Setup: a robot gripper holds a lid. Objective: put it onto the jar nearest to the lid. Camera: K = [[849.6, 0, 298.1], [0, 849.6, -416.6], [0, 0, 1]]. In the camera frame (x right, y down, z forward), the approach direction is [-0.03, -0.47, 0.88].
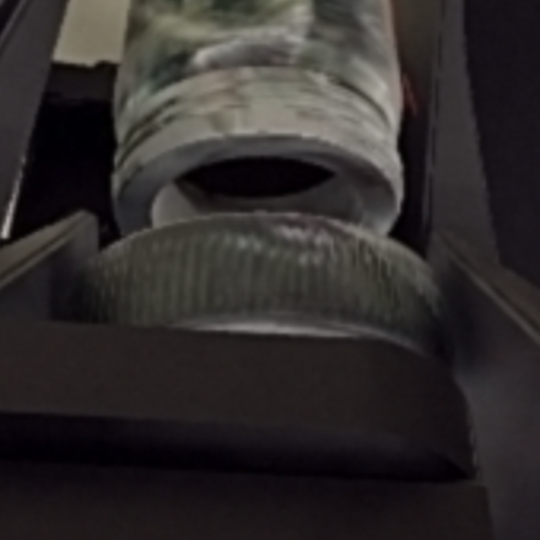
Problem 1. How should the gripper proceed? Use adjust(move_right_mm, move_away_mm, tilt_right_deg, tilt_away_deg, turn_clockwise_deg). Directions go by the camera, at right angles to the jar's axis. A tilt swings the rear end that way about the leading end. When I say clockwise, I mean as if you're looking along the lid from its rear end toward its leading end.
adjust(0.1, 6.0, 1, -1, 0)
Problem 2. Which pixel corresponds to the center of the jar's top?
(257, 215)
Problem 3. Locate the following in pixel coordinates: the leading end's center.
(255, 306)
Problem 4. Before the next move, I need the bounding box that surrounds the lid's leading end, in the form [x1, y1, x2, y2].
[64, 209, 444, 385]
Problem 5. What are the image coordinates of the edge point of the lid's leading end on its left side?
(64, 308)
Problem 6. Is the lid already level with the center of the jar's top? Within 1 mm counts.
no
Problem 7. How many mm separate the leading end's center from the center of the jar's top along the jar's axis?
14 mm
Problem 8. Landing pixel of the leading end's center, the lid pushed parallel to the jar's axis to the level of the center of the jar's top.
(257, 194)
